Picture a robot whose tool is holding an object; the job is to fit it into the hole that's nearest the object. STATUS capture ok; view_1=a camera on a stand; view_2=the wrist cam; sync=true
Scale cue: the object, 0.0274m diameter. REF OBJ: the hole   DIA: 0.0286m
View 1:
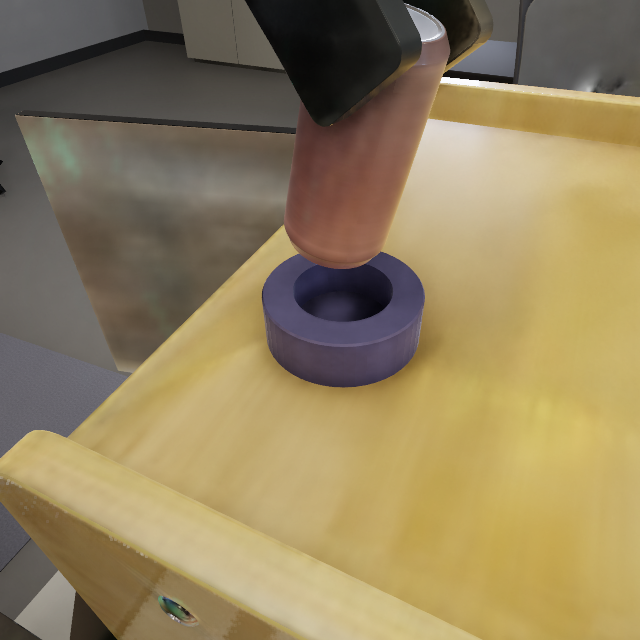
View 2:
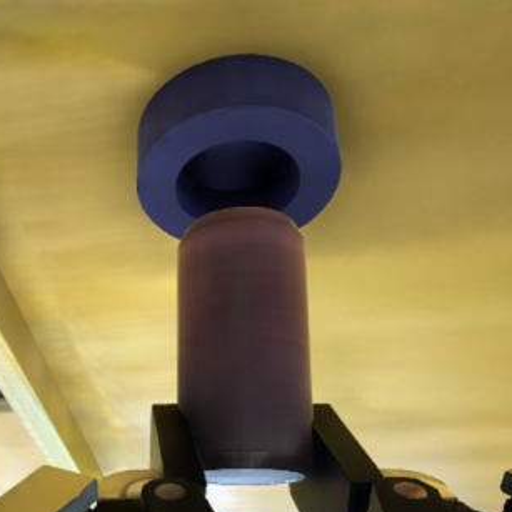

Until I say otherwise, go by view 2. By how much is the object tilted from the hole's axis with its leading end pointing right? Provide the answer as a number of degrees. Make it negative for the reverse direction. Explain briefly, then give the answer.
Leading end at (239, 232)
50 mm back along its center line: (245, 457)
If it were straight, that would be at (252, 440)
The difference has a component of 8.7 px left
At about 5.18 px/mm, that's 8.7 / 5.18 = 1.7 mm
Its back end leans asin(1.7 / 50) = 2° that way, so its leading end points right
=> +2
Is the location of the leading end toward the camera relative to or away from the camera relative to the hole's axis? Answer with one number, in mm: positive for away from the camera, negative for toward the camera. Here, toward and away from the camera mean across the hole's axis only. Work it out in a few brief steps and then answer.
View 2: leading end at (239, 232), hole at (236, 186)
View 1: leading end at (333, 238), hole at (342, 288)
Let g be the gap along the axis, d the offset away from view 2's camera, and s the offset to the right in view 2
s ≈ 0.1 mm
In view 2 it looks 9.8 mm out along the axis: 0.74 g + 0.67 d = 9.8
In view 1 it looks 13.4 mm out along the axis: 0.79 g - 0.24 d + 0.56 s = 13.4
Solving: g = 16.0 mm, d = -3.0 mm
=> -3.0
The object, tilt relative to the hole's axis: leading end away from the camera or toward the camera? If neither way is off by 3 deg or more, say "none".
toward
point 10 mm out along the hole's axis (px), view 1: (343, 259)
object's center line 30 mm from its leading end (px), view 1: (357, 135)
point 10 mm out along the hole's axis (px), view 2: (238, 220)
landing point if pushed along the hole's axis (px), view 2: (236, 177)
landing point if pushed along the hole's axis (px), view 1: (333, 286)
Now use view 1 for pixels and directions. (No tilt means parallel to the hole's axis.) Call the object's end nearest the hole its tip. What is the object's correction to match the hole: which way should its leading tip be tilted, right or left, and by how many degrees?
Right, 11 degrees
